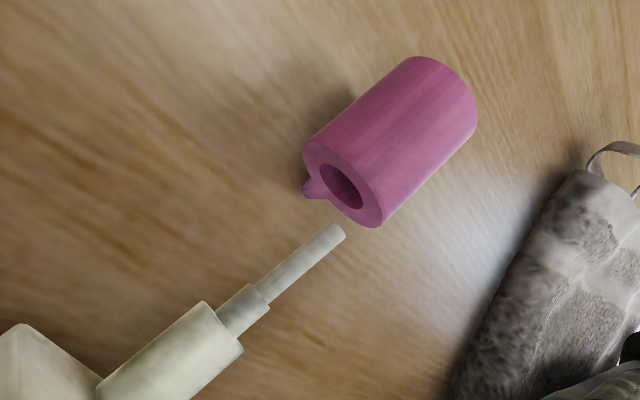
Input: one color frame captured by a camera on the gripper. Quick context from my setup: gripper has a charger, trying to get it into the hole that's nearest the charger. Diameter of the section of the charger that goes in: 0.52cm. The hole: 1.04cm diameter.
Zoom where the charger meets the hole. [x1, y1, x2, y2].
[170, 60, 490, 380]
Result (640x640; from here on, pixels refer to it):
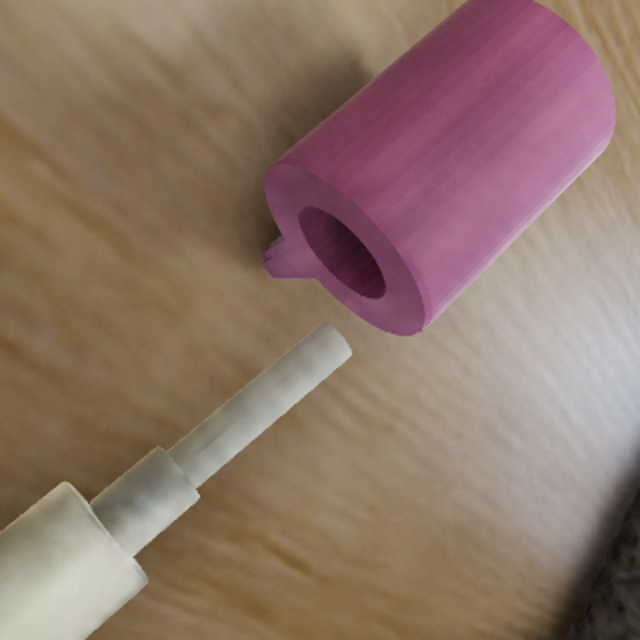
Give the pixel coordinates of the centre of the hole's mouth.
(341, 253)
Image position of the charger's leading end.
(336, 339)
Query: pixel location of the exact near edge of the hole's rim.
(356, 236)
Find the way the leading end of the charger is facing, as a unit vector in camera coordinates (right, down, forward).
[0.75, -0.60, 0.29]
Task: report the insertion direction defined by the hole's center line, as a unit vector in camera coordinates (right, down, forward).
[0.70, -0.64, 0.31]
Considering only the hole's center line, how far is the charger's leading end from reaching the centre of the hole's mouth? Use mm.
5.8 mm
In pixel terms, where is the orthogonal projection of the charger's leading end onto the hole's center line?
(293, 297)
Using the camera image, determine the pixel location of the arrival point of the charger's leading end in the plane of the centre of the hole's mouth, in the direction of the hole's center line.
(383, 293)
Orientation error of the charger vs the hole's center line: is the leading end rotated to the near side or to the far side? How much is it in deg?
Near side, 1°
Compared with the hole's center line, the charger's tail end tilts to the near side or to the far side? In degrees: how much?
Far side, 1°
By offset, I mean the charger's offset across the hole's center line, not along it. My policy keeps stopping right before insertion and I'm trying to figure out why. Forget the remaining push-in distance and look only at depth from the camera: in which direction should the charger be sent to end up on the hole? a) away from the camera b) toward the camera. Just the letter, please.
a
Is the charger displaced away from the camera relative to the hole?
No
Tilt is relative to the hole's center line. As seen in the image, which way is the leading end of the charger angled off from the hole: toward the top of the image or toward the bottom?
bottom
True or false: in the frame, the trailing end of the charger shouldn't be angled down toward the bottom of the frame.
False
